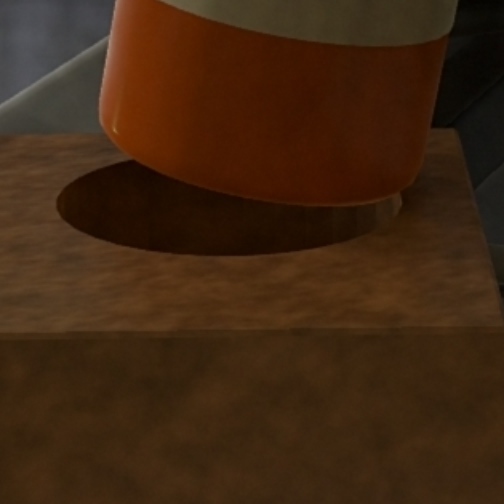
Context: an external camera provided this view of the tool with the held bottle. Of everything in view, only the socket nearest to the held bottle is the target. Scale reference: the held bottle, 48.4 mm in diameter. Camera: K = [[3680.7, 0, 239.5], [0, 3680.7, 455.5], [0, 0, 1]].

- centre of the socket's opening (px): (228, 200)
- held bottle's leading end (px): (256, 157)
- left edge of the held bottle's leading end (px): (101, 131)
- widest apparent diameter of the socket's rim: 345 px
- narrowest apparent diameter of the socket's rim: 107 px
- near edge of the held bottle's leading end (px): (257, 205)
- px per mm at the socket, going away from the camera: 2.1
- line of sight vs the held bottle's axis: 73.1°
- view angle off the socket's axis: 72.1°
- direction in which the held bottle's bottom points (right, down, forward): [-0.17, 0.91, 0.37]
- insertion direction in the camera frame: [0.01, 0.93, 0.37]
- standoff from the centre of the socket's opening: 4.0 mm
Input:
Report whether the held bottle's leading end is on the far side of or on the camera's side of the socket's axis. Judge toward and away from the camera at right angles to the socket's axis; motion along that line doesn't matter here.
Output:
far side
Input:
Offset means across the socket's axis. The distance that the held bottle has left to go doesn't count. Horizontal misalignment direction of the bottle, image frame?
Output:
right
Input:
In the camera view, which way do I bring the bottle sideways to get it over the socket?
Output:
To the left
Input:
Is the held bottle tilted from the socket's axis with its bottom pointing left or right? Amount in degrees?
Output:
left, 10.4°
